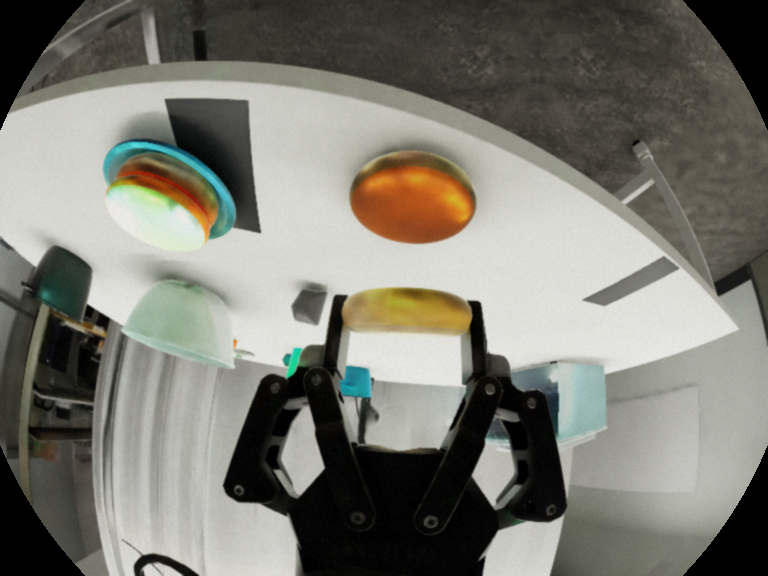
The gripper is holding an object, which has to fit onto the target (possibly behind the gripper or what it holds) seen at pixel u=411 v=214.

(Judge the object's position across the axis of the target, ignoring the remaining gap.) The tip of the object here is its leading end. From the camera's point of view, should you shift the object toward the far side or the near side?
The near side
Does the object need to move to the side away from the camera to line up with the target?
No
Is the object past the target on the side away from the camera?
Yes
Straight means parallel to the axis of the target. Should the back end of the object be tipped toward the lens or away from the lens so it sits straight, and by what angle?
Toward the lens, 12°
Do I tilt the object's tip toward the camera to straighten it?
No.
